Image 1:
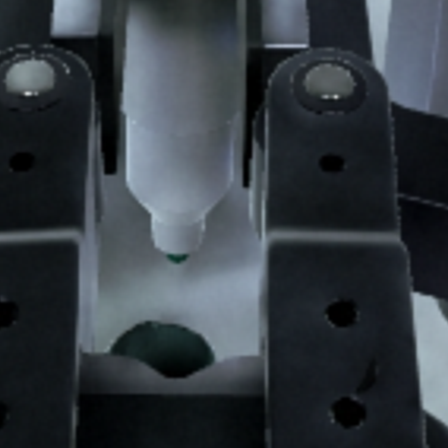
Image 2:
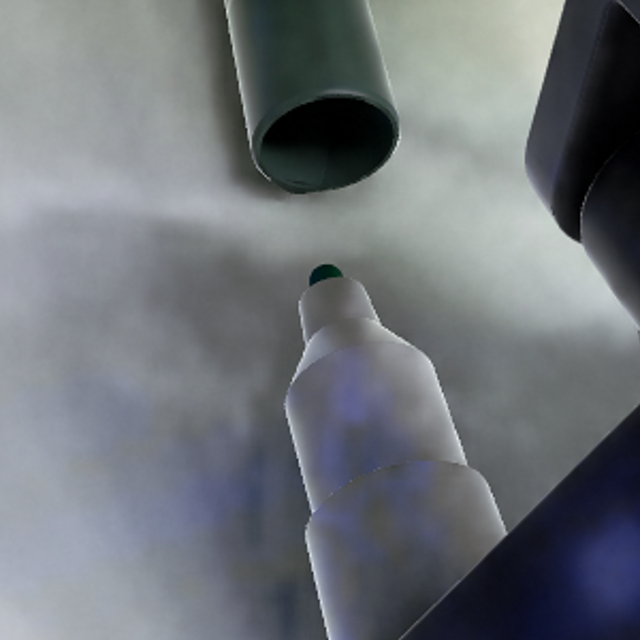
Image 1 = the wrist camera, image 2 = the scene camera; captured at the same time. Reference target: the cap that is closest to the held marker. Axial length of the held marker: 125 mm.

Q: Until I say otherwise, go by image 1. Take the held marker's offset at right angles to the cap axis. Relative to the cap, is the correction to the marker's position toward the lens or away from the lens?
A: Toward the lens
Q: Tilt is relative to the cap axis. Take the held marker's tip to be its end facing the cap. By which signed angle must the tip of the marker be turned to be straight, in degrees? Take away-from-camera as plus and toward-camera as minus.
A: -6°
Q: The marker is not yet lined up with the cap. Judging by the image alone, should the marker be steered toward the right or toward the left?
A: Toward the left
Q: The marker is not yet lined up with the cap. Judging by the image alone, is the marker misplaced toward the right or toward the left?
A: Toward the right
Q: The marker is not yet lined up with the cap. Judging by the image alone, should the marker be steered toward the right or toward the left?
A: Toward the left
